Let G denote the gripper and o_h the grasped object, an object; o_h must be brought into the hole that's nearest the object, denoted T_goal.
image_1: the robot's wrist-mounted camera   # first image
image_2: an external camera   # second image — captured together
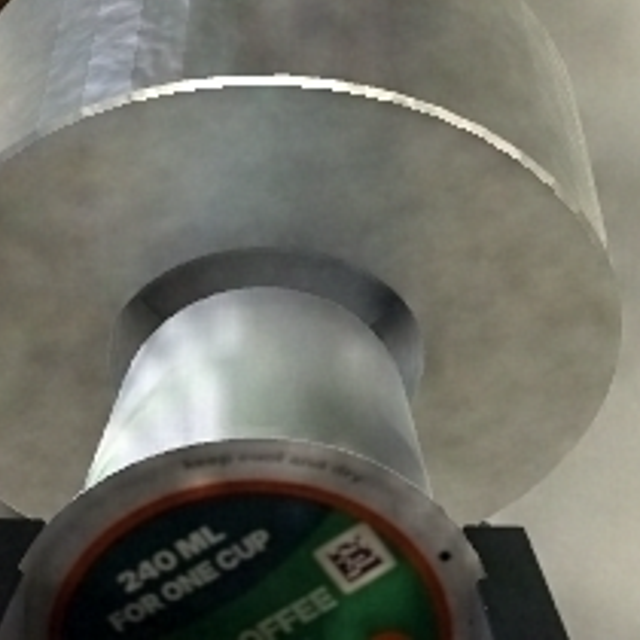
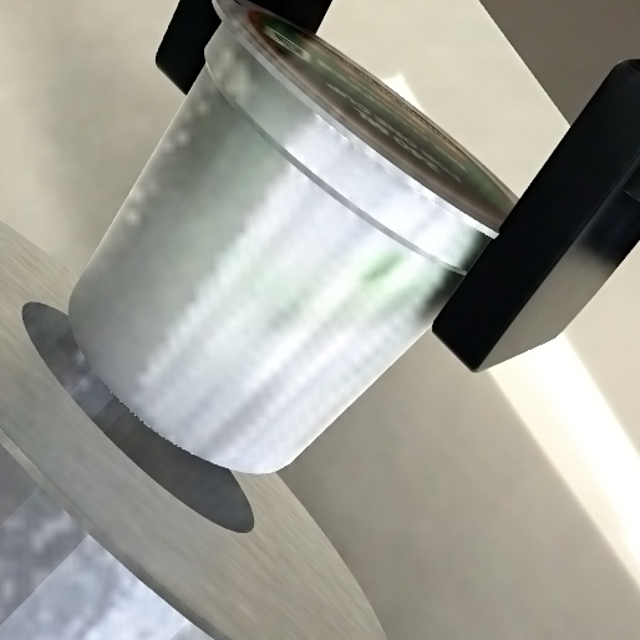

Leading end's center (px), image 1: [264, 403]
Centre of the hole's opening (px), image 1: [267, 362]
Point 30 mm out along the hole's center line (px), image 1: [261, 558]
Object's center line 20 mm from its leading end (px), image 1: [259, 500]
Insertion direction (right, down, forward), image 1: [-0.06, -0.58, 0.81]
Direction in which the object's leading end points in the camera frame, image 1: [-0.07, -0.34, 0.94]
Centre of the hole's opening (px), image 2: [140, 412]
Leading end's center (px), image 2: [177, 380]
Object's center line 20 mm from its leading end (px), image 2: [266, 266]
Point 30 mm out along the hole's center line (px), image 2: [299, 248]
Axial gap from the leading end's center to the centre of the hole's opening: 6.3 mm
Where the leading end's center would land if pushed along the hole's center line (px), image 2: [144, 414]
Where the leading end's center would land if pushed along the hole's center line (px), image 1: [265, 366]
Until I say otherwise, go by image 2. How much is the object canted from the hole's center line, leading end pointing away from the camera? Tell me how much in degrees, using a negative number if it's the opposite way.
15
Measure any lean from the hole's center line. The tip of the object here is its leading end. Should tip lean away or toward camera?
toward
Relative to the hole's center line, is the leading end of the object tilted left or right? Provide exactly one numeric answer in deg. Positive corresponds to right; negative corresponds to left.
6
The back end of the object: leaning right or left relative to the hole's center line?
Left
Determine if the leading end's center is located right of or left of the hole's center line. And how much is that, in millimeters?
0.5 mm right
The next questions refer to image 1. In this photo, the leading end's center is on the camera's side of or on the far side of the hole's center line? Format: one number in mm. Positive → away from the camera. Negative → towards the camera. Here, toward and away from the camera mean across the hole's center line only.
0.8
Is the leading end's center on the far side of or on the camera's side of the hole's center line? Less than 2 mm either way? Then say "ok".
ok
